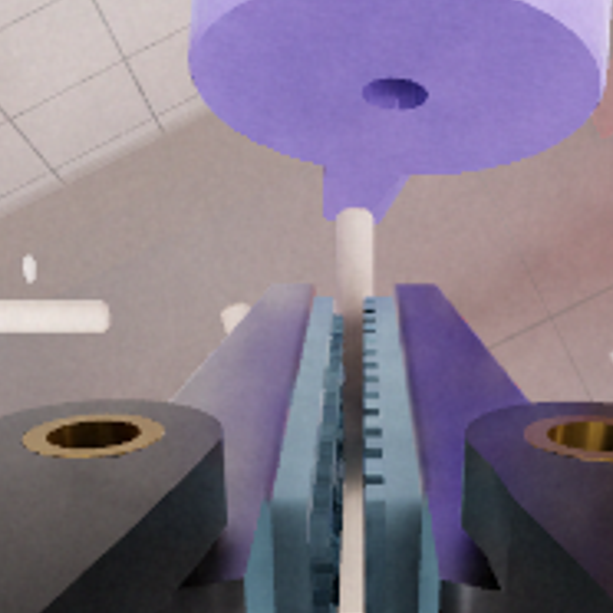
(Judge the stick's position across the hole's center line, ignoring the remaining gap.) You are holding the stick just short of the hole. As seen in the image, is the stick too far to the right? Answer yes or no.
No
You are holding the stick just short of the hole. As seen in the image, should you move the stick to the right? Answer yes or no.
Yes
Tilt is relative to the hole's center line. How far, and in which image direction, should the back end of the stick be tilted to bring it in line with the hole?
3° to the left
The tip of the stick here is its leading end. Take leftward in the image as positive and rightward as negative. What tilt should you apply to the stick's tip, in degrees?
-3°
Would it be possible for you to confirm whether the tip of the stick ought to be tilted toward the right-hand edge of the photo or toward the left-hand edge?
It ought to be tilted toward the right-hand edge.
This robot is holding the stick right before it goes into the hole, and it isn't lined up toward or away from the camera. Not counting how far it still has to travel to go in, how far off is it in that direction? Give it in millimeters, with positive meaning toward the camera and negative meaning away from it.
-10.4 mm
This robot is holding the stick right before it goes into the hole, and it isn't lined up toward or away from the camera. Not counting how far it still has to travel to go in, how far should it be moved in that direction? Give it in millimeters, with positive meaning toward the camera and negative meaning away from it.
+10.4 mm
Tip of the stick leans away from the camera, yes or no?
Yes
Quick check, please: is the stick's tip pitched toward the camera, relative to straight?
No
